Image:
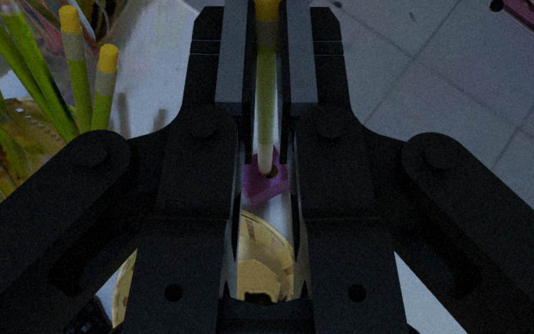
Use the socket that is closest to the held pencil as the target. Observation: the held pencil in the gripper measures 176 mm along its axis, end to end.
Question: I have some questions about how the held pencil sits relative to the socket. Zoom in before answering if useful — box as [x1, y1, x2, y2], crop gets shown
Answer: [220, 100, 320, 200]
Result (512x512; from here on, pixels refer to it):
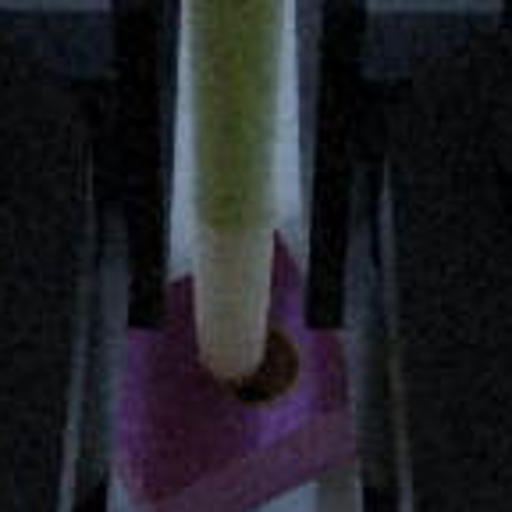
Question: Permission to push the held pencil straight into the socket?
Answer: Not yet. Move the held pencil 3.2 mm right. Then guide it straight in.
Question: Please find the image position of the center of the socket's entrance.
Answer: (258, 364)
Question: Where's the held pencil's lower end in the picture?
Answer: (231, 352)
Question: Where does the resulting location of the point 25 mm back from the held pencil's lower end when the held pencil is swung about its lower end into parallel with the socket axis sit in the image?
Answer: (231, 292)
